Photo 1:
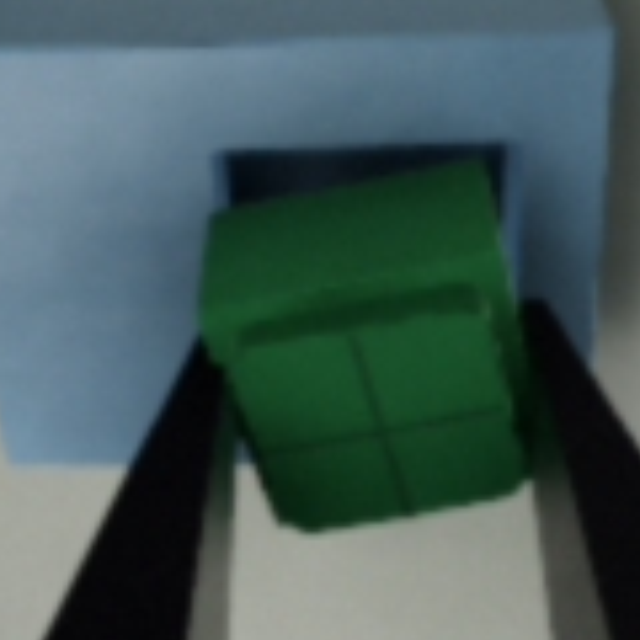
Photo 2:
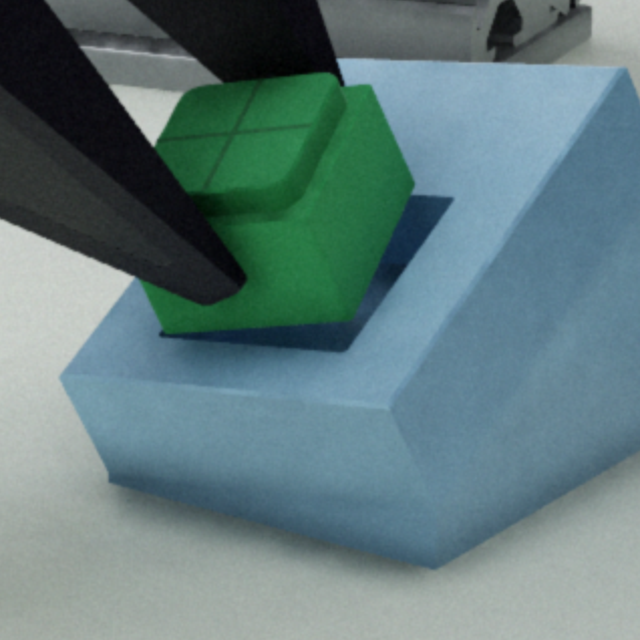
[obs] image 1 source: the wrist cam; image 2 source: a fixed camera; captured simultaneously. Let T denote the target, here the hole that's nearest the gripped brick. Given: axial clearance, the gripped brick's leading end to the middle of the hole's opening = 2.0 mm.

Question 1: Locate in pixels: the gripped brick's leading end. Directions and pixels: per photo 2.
(290, 258)
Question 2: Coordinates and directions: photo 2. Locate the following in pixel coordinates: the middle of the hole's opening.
(306, 267)
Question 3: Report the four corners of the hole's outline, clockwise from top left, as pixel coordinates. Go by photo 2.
(269, 186), (456, 197), (345, 353), (156, 336)
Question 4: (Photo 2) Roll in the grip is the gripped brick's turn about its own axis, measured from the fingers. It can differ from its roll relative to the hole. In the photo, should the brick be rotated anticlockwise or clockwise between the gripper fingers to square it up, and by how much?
It should be rotated 13° clockwise between the fingers.
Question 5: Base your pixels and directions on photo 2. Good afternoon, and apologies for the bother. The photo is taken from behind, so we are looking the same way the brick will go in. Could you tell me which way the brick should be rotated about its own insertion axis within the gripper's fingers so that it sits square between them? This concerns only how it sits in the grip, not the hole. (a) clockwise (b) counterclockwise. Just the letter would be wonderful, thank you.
a
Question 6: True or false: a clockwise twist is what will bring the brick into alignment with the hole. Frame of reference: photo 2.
True
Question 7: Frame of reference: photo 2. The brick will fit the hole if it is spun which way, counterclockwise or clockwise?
clockwise
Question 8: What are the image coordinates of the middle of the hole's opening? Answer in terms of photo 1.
(370, 275)
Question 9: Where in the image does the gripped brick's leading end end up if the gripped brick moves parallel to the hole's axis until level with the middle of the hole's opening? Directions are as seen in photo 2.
(295, 268)
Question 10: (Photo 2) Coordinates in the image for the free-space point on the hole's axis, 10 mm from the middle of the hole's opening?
(282, 216)
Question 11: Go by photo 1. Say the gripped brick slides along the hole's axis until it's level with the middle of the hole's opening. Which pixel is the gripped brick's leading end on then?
(374, 287)
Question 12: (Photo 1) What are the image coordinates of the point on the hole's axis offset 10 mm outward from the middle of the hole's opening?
(373, 326)
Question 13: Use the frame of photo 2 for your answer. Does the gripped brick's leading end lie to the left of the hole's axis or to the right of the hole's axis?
left
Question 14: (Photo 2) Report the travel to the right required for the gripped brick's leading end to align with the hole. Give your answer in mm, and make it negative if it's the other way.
1.5
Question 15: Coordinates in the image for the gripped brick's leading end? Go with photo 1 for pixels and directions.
(375, 297)
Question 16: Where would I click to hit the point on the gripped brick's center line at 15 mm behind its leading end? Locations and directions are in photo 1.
(379, 377)
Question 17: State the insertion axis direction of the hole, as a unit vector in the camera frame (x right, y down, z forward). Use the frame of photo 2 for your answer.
[0.38, 0.76, 0.53]
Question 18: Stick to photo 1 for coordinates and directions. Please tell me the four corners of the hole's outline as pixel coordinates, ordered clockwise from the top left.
(209, 150), (522, 140), (514, 382), (235, 393)
